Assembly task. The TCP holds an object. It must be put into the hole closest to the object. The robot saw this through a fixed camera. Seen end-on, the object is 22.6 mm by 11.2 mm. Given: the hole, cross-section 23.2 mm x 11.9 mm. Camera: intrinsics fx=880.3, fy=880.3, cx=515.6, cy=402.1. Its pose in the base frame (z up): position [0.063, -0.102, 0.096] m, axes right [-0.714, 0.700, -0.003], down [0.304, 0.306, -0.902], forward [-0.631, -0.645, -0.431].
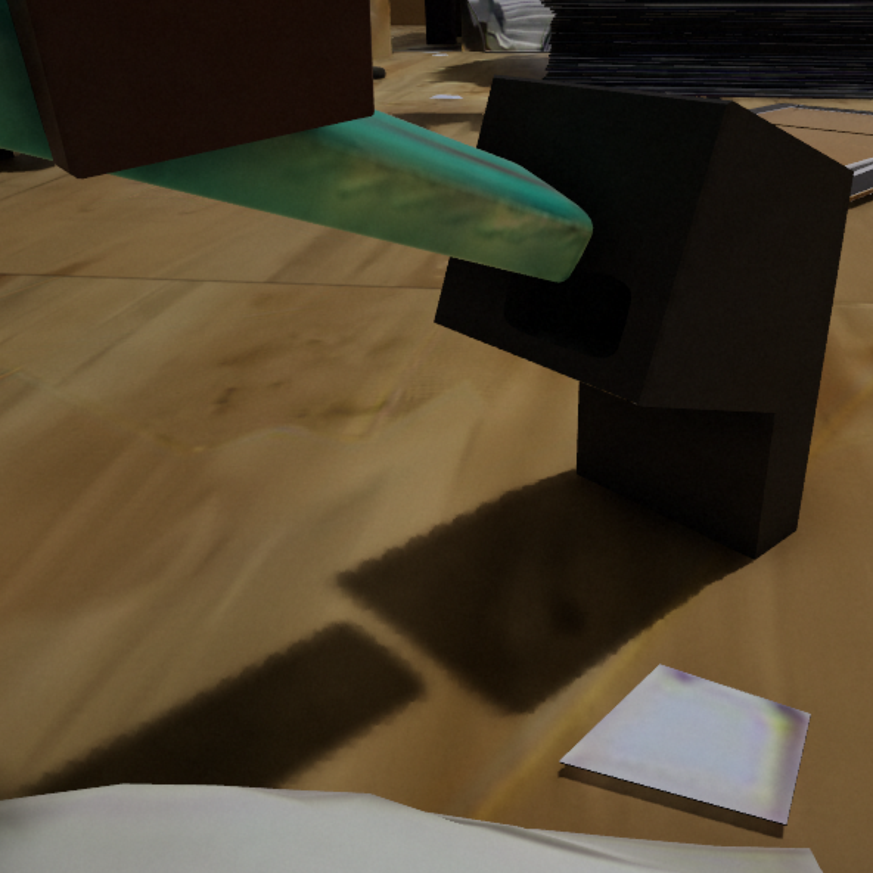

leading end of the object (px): (538, 222)
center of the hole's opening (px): (563, 304)
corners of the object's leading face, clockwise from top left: (511, 157), (604, 224), (566, 291), (479, 220)
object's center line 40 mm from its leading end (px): (309, 149)
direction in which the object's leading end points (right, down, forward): [0.66, 0.05, 0.75]
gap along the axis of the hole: 3.2 mm
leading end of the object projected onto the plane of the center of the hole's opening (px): (552, 226)
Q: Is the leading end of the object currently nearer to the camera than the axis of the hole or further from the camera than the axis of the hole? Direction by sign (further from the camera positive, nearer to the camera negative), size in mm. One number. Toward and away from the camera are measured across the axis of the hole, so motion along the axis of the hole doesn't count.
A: 5.6
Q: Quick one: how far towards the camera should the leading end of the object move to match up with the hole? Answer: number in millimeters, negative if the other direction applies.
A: 5.6
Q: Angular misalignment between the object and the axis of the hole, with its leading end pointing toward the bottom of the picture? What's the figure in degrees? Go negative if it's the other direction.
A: 1.2
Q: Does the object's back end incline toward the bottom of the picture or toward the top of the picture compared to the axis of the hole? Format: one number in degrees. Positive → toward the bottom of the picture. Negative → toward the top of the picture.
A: -1.2
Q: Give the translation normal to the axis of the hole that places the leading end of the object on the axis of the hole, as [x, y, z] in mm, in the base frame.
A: [3.7, 5.9, -9.9]
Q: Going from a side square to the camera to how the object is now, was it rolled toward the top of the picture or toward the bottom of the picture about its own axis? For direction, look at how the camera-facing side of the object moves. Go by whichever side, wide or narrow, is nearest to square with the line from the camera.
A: down
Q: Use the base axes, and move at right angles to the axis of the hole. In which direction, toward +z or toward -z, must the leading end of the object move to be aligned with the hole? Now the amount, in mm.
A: -z, 9.9 mm
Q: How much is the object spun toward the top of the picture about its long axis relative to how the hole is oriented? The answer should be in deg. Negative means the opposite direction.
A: -17.0
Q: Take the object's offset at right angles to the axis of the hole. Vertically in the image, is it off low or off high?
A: High
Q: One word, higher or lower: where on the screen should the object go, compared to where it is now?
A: lower
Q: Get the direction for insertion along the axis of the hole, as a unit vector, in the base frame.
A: [-0.94, 0.00, -0.35]
